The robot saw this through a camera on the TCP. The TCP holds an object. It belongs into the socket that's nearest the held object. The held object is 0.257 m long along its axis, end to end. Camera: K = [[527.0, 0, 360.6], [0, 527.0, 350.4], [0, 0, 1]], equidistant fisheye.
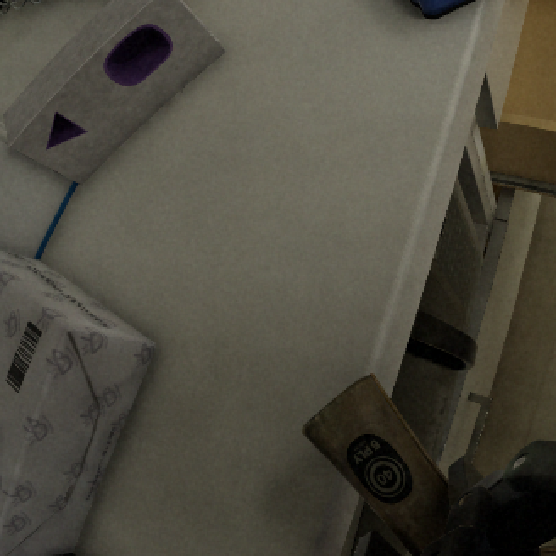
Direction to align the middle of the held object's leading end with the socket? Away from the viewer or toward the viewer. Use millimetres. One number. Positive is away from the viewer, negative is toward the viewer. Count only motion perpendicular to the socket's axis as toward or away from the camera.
0

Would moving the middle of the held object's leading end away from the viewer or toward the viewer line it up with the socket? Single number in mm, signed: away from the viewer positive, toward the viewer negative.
0

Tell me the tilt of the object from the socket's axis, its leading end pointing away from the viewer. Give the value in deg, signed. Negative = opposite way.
-7

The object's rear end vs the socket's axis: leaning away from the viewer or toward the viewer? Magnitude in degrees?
away, 7 deg

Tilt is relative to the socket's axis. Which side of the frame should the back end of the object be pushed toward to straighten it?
Left

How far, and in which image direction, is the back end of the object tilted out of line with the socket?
6° to the right

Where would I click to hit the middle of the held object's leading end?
(335, 400)

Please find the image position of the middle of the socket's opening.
(138, 56)

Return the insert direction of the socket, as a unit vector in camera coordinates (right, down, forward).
[-0.51, -0.80, 0.30]

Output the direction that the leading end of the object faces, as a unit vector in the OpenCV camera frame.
[-0.60, -0.78, 0.16]

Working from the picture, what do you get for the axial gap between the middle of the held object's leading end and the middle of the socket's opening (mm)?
243 mm

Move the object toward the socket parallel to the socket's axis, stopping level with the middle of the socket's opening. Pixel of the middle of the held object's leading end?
(138, 56)

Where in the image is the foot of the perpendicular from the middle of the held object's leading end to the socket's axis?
(336, 400)
